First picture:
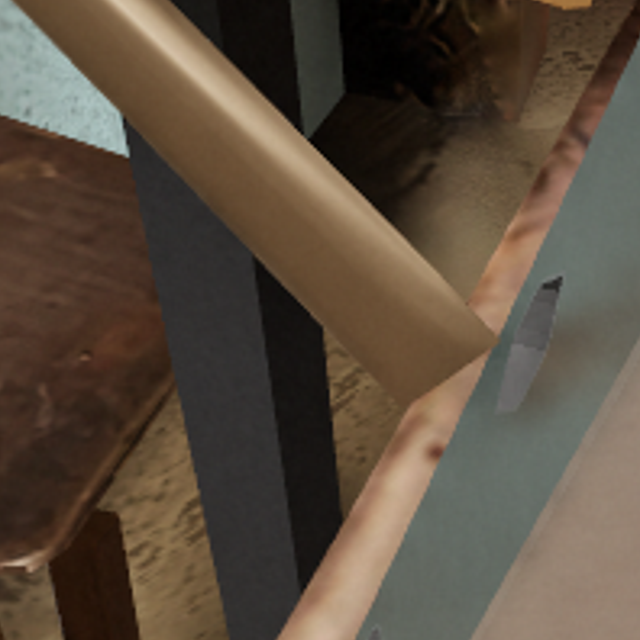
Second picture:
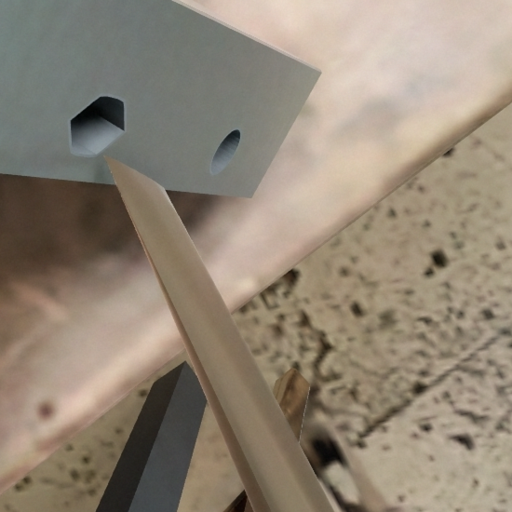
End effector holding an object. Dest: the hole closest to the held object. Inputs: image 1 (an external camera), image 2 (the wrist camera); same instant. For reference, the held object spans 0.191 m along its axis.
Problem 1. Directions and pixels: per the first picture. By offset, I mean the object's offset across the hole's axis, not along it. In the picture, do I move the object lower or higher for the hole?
Move it higher in the picture.
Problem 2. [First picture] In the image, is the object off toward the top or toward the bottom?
Bottom
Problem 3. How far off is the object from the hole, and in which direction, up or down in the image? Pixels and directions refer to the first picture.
4 mm down
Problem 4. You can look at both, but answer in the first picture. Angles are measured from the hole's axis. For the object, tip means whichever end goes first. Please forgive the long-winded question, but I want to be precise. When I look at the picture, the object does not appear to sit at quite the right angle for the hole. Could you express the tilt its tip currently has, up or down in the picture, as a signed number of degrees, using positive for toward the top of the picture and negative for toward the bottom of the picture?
-32.5°
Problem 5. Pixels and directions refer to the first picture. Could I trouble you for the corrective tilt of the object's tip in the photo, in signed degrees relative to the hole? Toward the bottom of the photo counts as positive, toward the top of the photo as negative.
-32.5°
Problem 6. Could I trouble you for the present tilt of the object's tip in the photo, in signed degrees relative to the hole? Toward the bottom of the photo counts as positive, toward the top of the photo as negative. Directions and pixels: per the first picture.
+32.5°
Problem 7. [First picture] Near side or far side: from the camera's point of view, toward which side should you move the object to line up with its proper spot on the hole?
Near side
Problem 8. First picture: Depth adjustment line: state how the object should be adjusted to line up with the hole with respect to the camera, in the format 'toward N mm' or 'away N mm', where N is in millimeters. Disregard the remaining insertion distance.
toward 9 mm
